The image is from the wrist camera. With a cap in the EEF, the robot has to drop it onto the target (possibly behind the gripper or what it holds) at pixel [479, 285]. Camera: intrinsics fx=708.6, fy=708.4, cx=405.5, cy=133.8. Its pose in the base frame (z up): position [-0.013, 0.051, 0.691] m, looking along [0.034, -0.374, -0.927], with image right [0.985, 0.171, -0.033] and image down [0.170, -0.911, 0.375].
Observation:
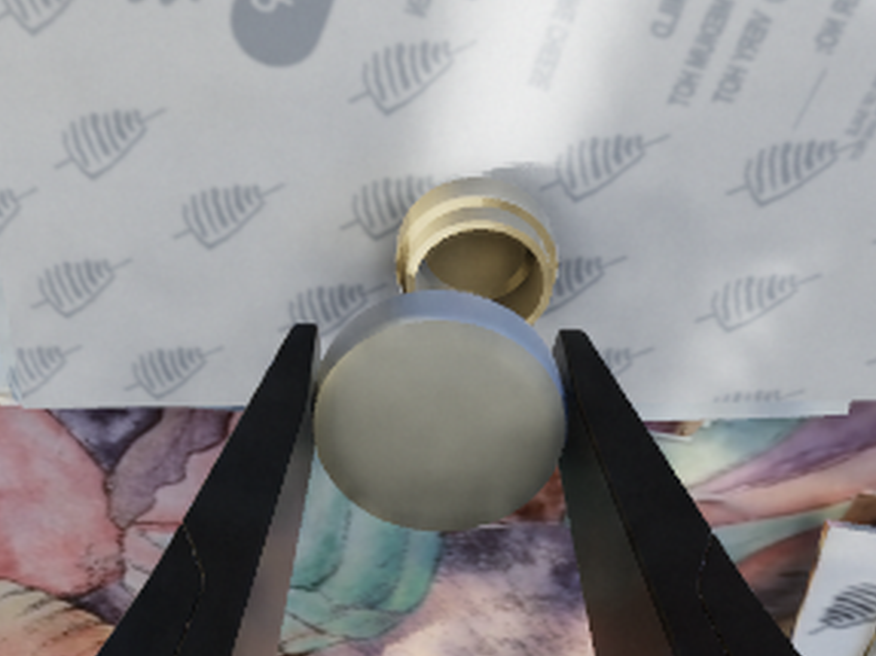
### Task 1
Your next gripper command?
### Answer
Tilt the cap's tail end 5.1 deg further from the camera, pivoting on its leading end. Shift the cap 9 mm to the right and 12 mm further from the camera. Then push it straight on.
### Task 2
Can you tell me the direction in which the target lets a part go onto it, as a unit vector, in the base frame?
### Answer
[0.00, 0.00, -1.00]
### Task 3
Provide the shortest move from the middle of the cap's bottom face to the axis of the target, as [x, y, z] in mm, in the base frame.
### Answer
[11.8, -9.1, 0.0]
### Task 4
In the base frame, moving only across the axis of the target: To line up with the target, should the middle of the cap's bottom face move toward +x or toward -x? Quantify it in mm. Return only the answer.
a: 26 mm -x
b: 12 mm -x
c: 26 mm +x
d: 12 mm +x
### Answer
d
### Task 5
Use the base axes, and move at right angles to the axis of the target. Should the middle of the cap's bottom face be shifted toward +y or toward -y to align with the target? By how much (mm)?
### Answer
-y, 9 mm
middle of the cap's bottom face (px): (437, 396)
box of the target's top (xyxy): [405, 220, 552, 345]
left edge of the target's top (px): (405, 289)
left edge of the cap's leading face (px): (316, 402)
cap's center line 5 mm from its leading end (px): (438, 417)
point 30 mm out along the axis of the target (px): (488, 375)
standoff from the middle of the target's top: 48 mm
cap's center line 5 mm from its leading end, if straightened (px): (438, 419)
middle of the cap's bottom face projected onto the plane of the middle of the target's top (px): (436, 243)
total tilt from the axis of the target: 5.2 deg
